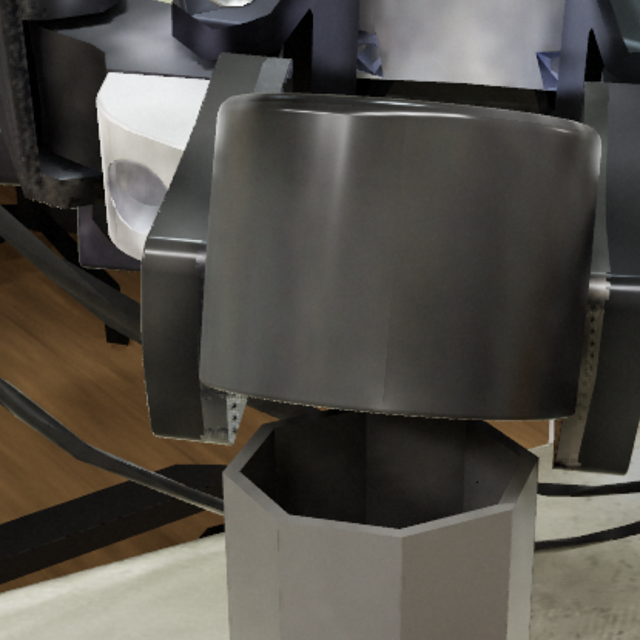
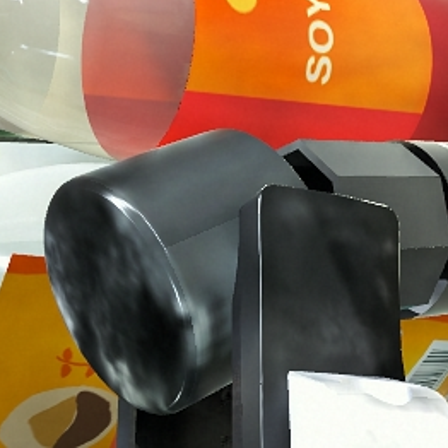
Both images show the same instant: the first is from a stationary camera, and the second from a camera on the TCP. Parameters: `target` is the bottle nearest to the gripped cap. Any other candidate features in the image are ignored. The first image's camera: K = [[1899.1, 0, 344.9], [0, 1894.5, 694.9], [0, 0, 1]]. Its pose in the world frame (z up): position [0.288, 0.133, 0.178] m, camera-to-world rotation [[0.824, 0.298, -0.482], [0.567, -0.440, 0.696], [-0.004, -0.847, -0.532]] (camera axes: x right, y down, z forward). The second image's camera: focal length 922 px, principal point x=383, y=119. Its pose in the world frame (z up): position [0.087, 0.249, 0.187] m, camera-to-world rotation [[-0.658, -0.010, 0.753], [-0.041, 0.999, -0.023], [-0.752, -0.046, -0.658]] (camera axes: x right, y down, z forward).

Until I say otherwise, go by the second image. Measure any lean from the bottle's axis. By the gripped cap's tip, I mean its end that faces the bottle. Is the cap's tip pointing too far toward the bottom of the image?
No

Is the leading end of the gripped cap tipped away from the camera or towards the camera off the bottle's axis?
Away

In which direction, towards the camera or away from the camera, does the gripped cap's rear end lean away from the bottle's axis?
Towards

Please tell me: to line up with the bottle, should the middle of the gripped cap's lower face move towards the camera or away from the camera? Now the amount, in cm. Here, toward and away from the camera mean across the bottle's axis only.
0.03 cm towards

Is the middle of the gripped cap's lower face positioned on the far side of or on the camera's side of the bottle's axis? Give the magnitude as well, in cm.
0.03 cm to the far side
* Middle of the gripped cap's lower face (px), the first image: x=386, y=399
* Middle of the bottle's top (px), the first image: x=381, y=464
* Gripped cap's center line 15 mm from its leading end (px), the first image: x=402, y=225
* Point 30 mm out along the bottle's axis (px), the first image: x=383, y=131
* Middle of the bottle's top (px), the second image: x=290, y=233
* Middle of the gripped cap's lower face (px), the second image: x=253, y=236
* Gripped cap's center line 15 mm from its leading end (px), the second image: x=169, y=274
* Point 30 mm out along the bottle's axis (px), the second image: x=101, y=241
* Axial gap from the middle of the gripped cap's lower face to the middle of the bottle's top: 0.64 cm
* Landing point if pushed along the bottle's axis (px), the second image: x=289, y=234
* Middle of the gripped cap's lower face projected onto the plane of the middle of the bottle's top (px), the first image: x=385, y=464

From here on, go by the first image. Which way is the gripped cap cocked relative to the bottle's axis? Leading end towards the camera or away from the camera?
Towards
